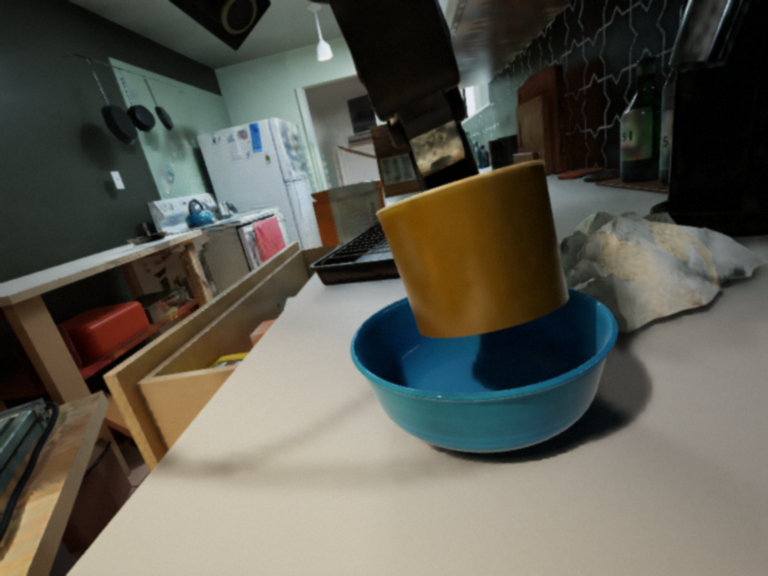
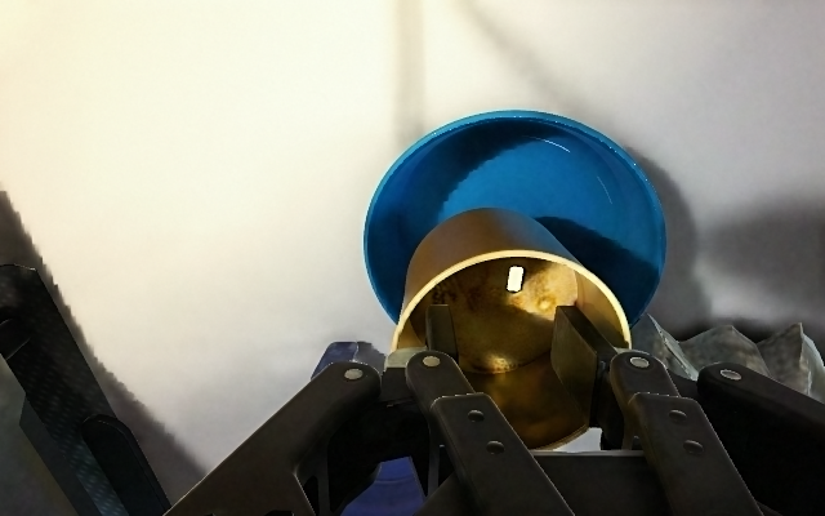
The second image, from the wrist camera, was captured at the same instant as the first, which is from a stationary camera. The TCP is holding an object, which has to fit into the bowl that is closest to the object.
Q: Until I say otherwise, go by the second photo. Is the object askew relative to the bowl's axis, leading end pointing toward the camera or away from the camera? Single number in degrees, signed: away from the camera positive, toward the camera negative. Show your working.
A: Leading end at (486, 286)
50 mm back along its center line: (507, 356)
If it were straight, that would be at (480, 370)
The difference has a component of 14.8 px toward the camera
At about 2.53 px/mm, that's 14.8 / 2.53 = 5.8 mm
Its rear end leans asin(5.8 / 50) = 7° that way, so its leading end points away from the camera
Answer: 7
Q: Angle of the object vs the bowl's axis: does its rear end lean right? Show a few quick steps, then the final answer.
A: Leading end at (486, 286)
50 mm back along its center line: (507, 356)
If it were straight, that would be at (480, 370)
The difference has a component of 26.2 px right
At about 3.29 px/mm, that's 26.2 / 3.29 = 8.0 mm
Its rear end leans asin(8.0 / 50) = 9° that way, so its leading end points left
Answer: Yes
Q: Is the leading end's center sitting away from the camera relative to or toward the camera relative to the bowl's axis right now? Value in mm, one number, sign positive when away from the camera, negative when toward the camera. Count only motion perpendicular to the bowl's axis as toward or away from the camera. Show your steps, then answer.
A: The second photo: leading end at (486, 286), bowl at (506, 261)
The first photo: leading end at (489, 311), bowl at (471, 321)
Let g be the gap along the axis, d the offset away from the second photo's camera, and s the offset to the right in the second photo
s ≈ -7.3 mm
In the second photo it looks 10.3 mm out along the axis: 0.48 g + 0.88 d + 0.03 s = 10.3
In the first photo it looks 3.3 mm out along the axis: 0.91 g + 0.01 d + 0.42 s = 3.3
Solving: g = 6.9 mm, d = 8.2 mm
Answer: 8.2
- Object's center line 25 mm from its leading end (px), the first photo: (475, 258)
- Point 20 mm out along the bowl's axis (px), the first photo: (465, 281)
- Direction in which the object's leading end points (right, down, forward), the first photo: [0.28, 0.95, 0.12]
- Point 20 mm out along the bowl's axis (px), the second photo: (506, 287)
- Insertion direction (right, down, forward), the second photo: [0.17, -0.47, 0.86]
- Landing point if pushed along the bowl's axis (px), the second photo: (487, 277)
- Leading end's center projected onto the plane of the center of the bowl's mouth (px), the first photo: (491, 326)
